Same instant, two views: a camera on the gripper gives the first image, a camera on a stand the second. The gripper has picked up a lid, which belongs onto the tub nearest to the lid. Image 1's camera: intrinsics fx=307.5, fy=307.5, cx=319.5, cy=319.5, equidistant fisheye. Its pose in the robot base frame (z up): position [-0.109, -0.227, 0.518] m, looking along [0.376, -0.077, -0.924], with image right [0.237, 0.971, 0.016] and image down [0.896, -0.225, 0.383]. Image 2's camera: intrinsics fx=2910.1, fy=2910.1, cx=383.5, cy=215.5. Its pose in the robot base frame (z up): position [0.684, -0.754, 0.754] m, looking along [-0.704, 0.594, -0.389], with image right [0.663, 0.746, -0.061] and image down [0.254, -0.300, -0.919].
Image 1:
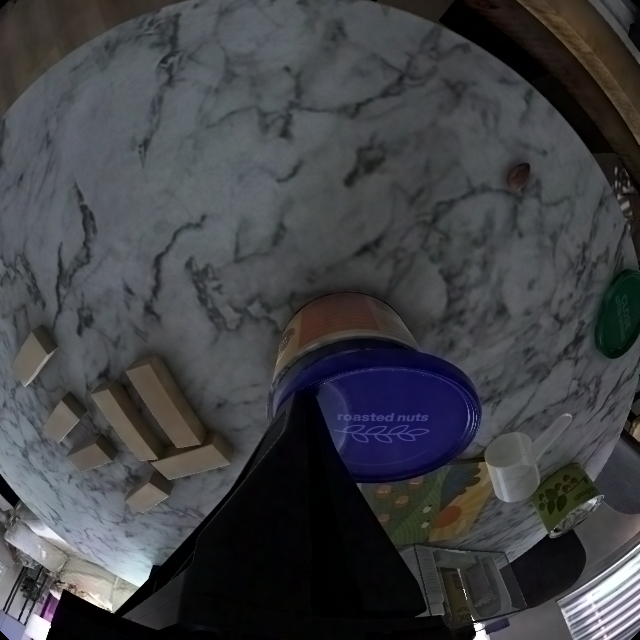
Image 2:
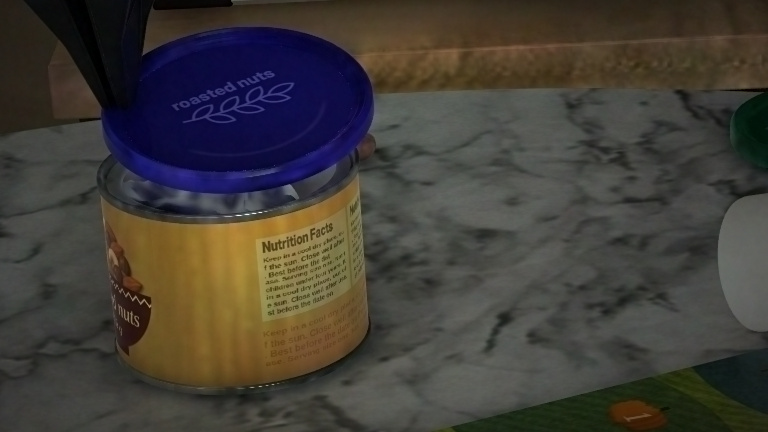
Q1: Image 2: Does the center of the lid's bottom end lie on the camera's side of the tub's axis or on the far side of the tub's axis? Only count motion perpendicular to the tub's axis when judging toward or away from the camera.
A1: far side

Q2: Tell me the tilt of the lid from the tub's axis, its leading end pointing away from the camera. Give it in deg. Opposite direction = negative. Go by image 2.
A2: 13

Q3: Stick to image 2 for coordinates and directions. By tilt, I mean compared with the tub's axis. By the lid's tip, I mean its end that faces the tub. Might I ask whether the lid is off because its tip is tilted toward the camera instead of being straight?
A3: No
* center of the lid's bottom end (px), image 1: (378, 426)
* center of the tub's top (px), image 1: (356, 417)
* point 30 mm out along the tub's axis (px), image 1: (365, 465)
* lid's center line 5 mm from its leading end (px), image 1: (379, 435)
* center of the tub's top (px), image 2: (228, 164)
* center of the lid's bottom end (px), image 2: (238, 116)
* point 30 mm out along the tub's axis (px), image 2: (220, 76)
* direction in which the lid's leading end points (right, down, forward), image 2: [0.05, 0.81, 0.59]
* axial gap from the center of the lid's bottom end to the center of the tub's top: 13 mm
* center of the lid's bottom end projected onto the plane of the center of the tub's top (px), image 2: (241, 153)
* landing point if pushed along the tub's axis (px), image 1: (373, 407)

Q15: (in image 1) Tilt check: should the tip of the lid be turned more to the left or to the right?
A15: left

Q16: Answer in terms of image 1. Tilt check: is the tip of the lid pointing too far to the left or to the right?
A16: right

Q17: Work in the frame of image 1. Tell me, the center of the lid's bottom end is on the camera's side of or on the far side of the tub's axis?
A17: camera's side
